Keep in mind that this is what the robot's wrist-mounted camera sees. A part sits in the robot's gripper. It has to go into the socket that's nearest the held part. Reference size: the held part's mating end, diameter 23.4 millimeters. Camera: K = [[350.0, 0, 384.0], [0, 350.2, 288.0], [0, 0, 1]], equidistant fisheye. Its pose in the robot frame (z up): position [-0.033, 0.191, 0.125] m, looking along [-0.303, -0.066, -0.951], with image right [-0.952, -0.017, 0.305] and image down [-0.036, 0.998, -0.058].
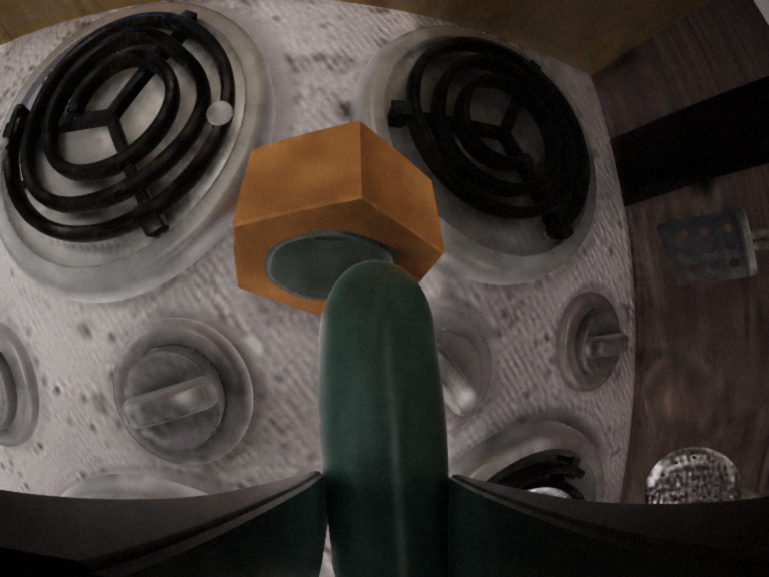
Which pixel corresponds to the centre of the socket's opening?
(331, 271)
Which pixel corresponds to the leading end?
(373, 265)
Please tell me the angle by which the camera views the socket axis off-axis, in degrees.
59.8°
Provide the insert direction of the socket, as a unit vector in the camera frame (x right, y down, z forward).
[-0.06, -0.89, 0.46]
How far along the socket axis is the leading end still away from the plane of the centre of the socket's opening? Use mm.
0.7 mm
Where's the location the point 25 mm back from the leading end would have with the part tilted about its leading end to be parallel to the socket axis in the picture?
(379, 378)
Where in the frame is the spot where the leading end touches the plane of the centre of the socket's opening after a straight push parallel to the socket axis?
(373, 262)
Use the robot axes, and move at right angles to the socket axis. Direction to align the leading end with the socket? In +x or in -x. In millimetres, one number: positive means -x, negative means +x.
-8.3
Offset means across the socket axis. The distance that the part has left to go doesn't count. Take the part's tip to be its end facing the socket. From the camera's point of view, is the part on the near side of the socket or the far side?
The near side.
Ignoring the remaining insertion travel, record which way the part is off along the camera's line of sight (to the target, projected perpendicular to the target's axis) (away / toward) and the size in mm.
Toward, 3.7 mm
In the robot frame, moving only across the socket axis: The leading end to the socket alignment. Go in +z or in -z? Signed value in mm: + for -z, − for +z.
5.3
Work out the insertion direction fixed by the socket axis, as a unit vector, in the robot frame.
[-0.05, -0.91, -0.40]
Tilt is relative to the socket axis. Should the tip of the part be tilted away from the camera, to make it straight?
Yes
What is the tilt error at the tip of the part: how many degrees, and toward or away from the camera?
3.5° toward the camera
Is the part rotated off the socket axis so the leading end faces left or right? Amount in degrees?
left, 0.4°
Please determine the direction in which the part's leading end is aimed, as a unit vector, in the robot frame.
[-0.03, -0.94, -0.35]
